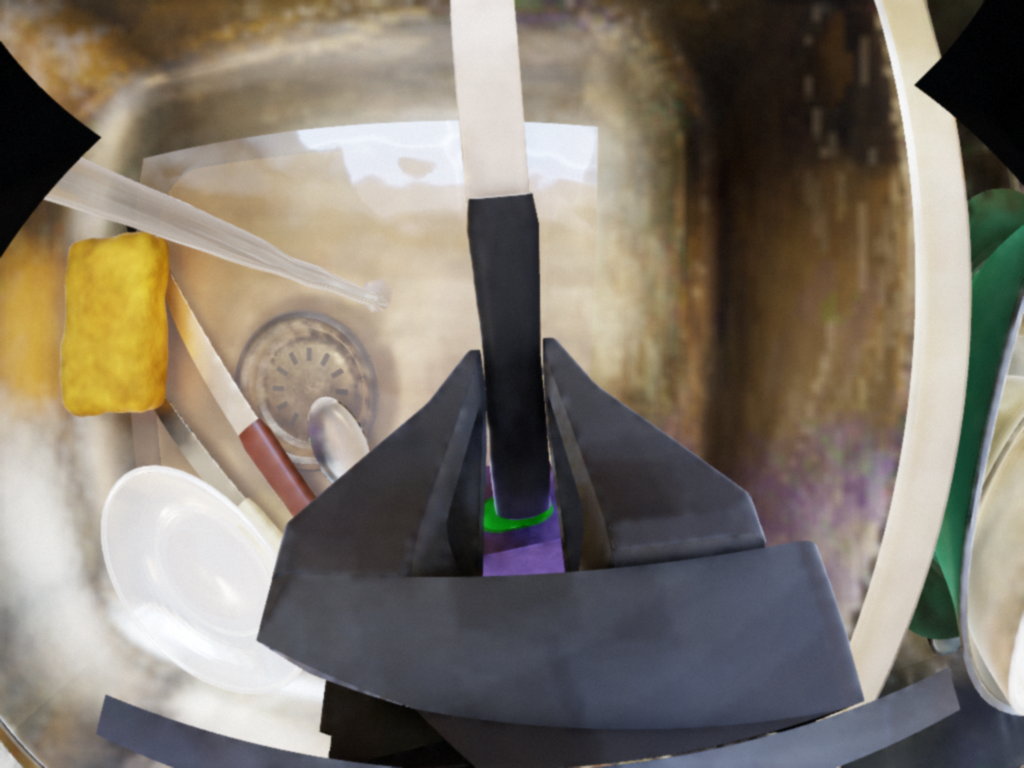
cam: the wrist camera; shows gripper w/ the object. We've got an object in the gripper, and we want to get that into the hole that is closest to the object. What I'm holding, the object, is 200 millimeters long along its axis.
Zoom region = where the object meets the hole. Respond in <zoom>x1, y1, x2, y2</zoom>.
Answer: <zoom>330, 350, 620, 640</zoom>
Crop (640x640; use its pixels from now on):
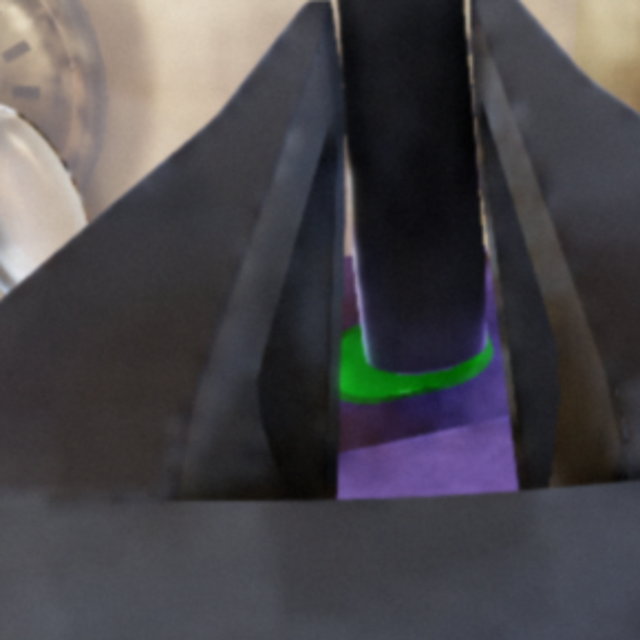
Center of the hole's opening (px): (405, 353)
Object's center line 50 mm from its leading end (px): (403, 51)
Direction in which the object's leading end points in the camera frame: [0.06, 0.86, 0.51]
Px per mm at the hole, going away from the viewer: 4.7
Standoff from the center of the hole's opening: 1.8 mm
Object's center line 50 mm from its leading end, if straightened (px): (366, 49)
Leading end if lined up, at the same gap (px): (404, 344)
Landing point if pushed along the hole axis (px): (427, 367)

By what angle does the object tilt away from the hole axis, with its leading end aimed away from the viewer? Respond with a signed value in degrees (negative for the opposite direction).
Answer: 2

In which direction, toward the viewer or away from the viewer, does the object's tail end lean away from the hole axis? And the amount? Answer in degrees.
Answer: Toward, 2 degrees

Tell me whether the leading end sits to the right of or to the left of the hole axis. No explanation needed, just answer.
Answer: Right

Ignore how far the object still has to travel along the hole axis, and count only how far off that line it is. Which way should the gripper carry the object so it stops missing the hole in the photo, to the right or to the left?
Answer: It should carry it to the left.

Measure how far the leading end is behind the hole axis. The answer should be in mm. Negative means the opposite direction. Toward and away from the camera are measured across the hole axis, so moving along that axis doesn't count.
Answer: -3.7

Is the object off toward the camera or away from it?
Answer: toward

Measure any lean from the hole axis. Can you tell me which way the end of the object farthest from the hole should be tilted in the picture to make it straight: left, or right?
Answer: Left

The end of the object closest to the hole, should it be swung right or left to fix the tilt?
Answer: It should be swung right.
